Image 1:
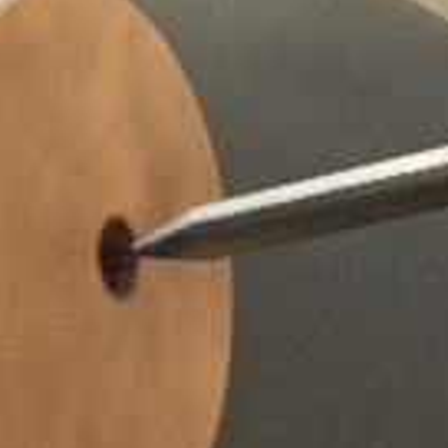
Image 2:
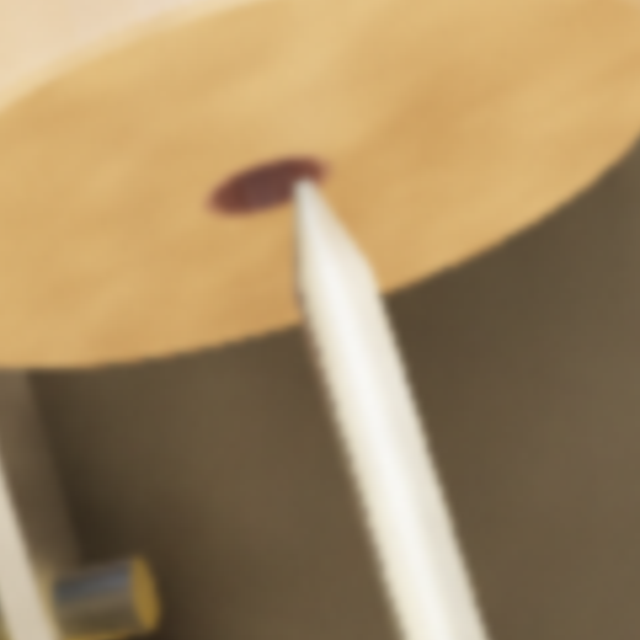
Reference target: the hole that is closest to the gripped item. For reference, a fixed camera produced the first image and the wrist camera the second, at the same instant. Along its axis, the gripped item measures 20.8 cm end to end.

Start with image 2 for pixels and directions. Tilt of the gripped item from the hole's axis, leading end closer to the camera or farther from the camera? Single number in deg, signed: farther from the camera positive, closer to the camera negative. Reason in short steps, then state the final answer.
Leading end at (302, 185)
20 mm back along its center line: (406, 528)
If it were straight, that would be at (414, 539)
The difference has a component of 11.0 px closer to the camera
At about 5.29 px/mm, that's 11.0 / 5.29 = 2.1 mm
Its rear end leans asin(2.1 / 20) = 6° that way, so its leading end points farther from the camera
Answer: 6
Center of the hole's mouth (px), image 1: (119, 256)
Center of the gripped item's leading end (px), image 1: (135, 250)
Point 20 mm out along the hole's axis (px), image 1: (372, 228)
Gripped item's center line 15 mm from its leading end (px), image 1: (313, 209)
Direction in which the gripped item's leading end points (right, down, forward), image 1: [-0.91, 0.26, 0.31]
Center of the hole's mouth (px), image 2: (267, 186)
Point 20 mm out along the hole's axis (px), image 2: (378, 540)
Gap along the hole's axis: 0.5 mm
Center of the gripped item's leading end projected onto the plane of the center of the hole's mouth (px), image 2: (300, 176)
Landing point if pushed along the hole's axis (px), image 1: (129, 251)

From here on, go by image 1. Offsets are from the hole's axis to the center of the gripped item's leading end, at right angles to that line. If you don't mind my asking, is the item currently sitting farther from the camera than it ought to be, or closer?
farther

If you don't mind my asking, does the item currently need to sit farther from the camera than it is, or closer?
closer
